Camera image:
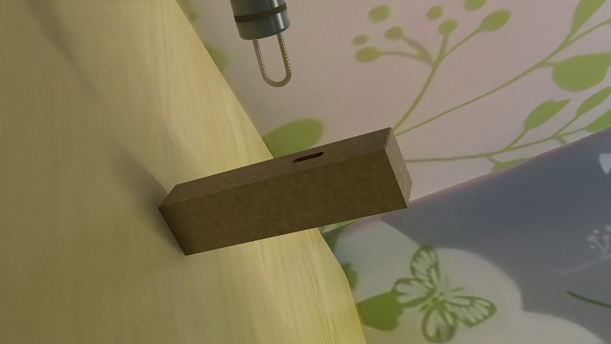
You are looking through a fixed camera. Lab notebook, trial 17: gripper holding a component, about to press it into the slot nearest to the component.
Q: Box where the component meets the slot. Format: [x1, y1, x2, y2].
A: [170, 0, 410, 240]
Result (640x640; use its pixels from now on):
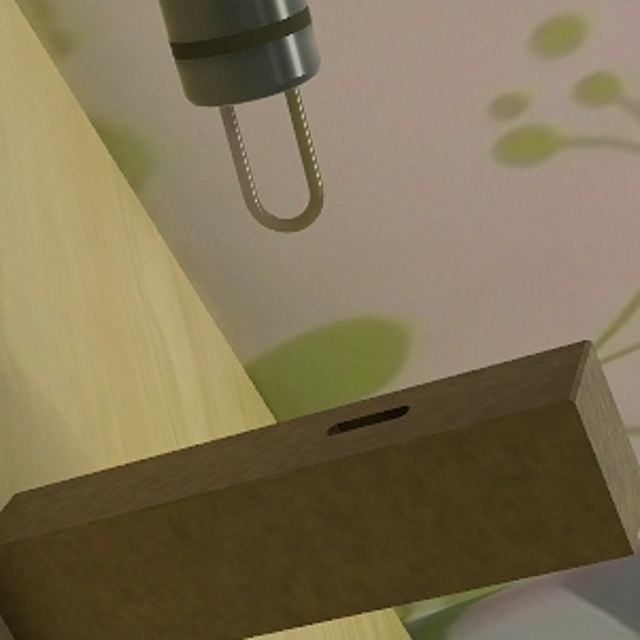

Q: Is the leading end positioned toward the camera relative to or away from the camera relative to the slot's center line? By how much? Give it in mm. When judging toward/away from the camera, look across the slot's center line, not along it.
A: away, 1.2 mm

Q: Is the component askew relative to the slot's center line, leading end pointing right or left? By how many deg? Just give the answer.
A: left, 9 degrees

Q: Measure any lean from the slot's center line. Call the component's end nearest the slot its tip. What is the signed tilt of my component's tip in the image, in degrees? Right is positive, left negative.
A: -9°

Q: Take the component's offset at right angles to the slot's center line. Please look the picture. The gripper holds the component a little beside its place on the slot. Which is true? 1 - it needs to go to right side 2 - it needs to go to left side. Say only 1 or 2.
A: 2

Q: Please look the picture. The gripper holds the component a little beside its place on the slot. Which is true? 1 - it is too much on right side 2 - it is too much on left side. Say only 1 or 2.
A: 1
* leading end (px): (293, 232)
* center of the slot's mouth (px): (367, 420)
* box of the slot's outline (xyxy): [326, 405, 409, 435]
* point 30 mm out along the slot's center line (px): (285, 237)
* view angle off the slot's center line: 68 degrees
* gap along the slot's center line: 29.9 mm
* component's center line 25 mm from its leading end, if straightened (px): (219, 66)
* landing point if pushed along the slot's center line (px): (374, 414)
